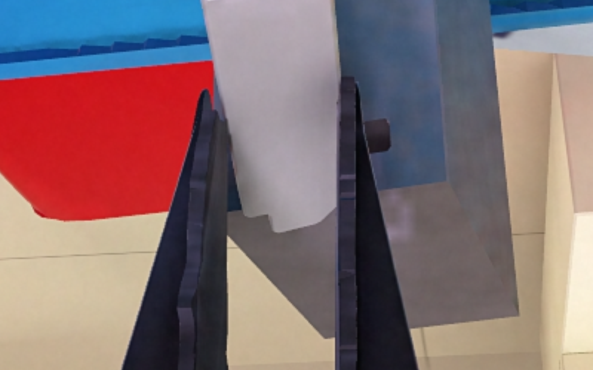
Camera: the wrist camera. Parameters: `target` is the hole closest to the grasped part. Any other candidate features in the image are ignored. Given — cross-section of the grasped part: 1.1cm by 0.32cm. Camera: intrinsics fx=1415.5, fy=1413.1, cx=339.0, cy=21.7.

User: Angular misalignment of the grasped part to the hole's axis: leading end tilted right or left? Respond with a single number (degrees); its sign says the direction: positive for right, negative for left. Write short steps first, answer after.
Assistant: Leading end at (299, 216)
30 mm back along its center line: (273, 31)
If it were straight, that would be at (196, 85)
The difference has a component of 71.4 px right
At about 11.06 px/mm, that's 71.4 / 11.06 = 6.5 mm
Its rear end leans asin(6.5 / 30) = 13° that way, so its leading end points left
Final answer: -13

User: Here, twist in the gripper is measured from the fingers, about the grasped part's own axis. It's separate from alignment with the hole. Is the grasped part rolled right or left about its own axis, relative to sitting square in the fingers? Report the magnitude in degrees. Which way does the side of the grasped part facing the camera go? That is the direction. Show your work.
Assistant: Across its leading end, its midline runs from (269, 223) to (329, 209)
Square in the fingers, that would run from (269, 216) to (330, 215)
So it's rolled about 15° right
Final answer: Right, 15 degrees

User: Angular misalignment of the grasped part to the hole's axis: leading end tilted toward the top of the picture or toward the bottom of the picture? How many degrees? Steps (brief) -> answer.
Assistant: Leading end at (299, 216)
30 mm back along its center line: (273, 31)
If it were straight, that would be at (196, 85)
The difference has a component of 51.1 px toward the top of the picture
At about 10.14 px/mm, that's 51.1 / 10.14 = 5.0 mm
Its rear end leans asin(5.0 / 30) = 10° that way, so its leading end points toward the bottom of the picture
Final answer: Down, 10 degrees

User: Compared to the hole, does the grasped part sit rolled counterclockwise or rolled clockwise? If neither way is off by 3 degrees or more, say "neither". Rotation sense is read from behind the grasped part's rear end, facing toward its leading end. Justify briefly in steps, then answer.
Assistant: Across its leading end, its midline runs from (269, 223) to (329, 209)
Matched to the hole, that would run from (269, 217) to (330, 215)
So it's rolled about 14° counterclockwise
Final answer: Counterclockwise

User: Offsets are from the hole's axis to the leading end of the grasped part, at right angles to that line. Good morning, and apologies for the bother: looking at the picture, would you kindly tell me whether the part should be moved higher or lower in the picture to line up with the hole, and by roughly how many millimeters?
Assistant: Higher, by 9.9 mm

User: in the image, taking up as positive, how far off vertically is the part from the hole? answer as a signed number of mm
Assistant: -9.9 mm
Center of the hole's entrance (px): (337, 141)
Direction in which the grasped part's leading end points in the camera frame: [0.05, 0.64, 0.76]
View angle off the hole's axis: 30 degrees
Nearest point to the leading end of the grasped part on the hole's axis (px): (327, 126)
